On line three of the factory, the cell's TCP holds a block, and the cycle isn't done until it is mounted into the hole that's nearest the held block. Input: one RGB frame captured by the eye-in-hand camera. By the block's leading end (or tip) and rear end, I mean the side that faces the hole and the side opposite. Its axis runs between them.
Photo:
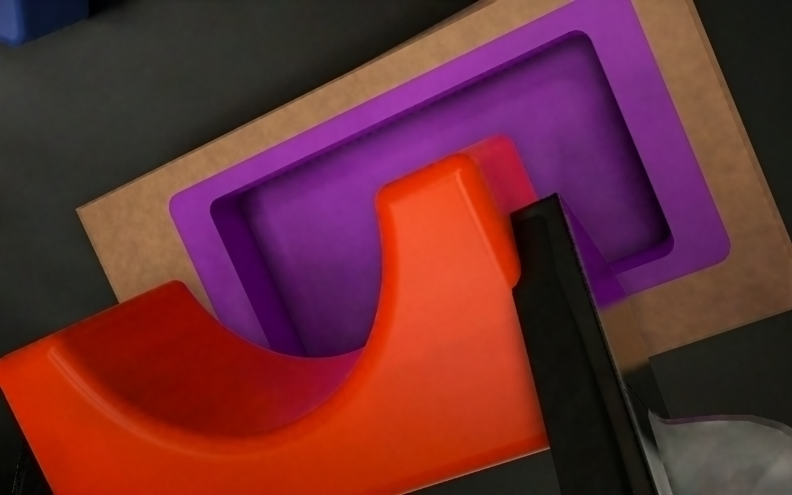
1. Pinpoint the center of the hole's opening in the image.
(425, 225)
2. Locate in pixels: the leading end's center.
(347, 320)
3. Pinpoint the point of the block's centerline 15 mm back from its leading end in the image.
(308, 355)
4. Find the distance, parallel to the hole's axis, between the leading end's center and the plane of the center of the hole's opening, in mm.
19.6 mm
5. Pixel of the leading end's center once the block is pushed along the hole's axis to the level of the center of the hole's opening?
(387, 287)
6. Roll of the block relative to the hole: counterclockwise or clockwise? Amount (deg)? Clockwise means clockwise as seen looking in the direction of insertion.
0.2° counterclockwise
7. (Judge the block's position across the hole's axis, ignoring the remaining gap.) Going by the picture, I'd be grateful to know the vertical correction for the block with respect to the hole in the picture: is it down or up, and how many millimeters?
Up, 10.1 mm
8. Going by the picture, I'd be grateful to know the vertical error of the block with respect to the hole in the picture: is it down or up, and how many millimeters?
Down, 10.1 mm
